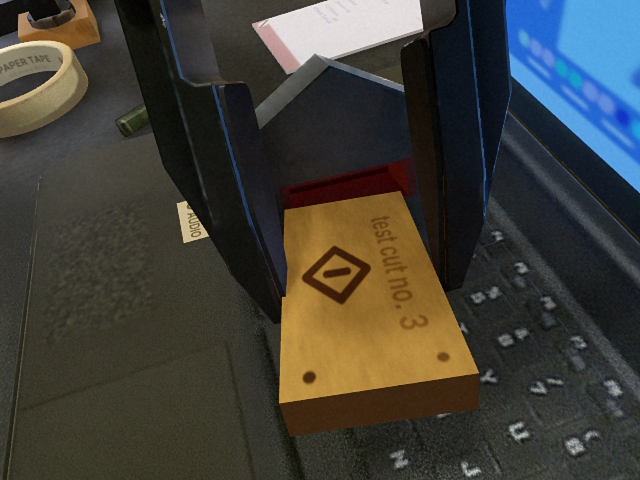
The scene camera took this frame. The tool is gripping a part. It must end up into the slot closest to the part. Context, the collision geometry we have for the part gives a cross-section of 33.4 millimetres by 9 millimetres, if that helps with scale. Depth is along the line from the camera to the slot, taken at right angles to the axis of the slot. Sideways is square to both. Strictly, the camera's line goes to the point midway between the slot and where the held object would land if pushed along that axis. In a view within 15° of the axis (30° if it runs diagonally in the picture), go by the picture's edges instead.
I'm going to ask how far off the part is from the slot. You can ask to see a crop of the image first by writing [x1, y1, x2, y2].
[170, 70, 560, 460]
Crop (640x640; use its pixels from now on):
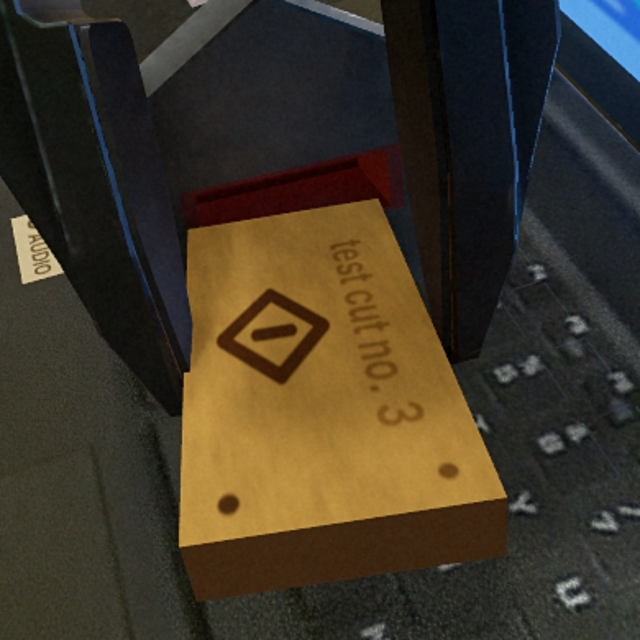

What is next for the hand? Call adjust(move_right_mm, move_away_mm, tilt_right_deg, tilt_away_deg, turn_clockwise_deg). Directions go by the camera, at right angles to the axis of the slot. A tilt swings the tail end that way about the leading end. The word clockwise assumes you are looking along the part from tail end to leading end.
adjust(4.5, -1.6, 8, 0, 0)

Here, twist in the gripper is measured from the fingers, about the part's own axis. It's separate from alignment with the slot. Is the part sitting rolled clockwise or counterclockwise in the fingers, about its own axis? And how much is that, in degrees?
clockwise, 1°

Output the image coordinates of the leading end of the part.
(285, 235)

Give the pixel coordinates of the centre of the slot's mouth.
(295, 200)

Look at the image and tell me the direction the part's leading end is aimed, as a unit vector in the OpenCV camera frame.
[-0.04, -0.52, 0.85]

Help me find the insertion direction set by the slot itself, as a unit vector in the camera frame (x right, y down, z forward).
[-0.16, -0.47, 0.87]

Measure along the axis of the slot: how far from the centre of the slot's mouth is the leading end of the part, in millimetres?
7 mm

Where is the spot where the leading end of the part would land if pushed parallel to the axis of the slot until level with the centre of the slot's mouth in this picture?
(277, 218)

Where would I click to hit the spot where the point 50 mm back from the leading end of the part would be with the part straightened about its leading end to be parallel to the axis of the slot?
(371, 410)
